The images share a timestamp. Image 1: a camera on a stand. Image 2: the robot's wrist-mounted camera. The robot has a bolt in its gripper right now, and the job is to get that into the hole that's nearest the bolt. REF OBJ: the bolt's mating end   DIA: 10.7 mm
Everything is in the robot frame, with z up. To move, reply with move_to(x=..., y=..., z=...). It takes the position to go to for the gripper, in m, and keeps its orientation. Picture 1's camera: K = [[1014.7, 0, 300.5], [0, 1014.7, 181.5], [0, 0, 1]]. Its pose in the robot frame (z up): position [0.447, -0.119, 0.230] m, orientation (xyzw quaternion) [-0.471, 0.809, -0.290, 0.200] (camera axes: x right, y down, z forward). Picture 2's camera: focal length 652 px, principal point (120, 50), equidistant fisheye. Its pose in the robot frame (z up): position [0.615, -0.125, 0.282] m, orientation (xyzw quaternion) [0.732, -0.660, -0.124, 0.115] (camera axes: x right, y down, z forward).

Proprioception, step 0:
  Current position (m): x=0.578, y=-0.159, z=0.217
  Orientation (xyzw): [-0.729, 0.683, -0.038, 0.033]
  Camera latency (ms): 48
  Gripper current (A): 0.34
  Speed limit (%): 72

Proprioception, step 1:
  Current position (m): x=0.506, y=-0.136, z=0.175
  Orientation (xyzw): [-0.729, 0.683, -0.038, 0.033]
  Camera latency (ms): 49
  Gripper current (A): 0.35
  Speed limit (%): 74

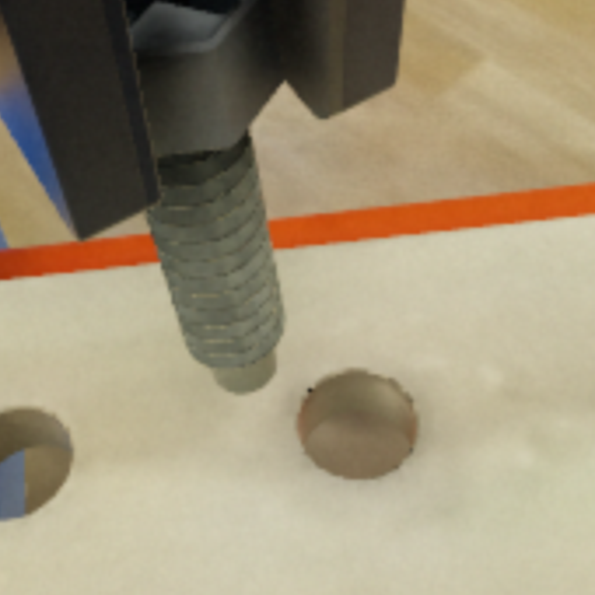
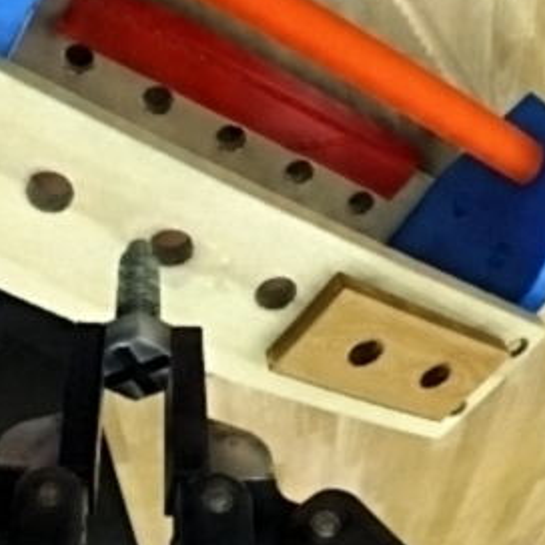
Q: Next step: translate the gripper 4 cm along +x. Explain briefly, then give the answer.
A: Now at x=0.506, y=-0.136, z=0.175
Move by x=0.040, y=0.000, z=0.000
x: 0.506 + 0.040 = 0.546
y: -0.136 + 0.000 = -0.136
z: 0.175 + 0.000 = 0.175
=> move_to(x=0.546, y=-0.136, z=0.175)
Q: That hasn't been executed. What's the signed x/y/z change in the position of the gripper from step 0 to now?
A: x=-0.072, y=0.023, z=-0.042
